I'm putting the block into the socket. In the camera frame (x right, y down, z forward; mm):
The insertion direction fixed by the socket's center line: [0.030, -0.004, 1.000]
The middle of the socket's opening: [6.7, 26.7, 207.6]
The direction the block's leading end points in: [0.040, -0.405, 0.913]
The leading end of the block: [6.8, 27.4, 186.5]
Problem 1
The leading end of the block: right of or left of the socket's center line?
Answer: right
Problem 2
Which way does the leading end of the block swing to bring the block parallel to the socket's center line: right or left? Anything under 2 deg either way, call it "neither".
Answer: neither
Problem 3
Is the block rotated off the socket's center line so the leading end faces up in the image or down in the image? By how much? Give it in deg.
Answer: up, 24 deg
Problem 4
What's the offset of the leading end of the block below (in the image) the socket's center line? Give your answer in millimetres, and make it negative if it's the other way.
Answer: +0.6
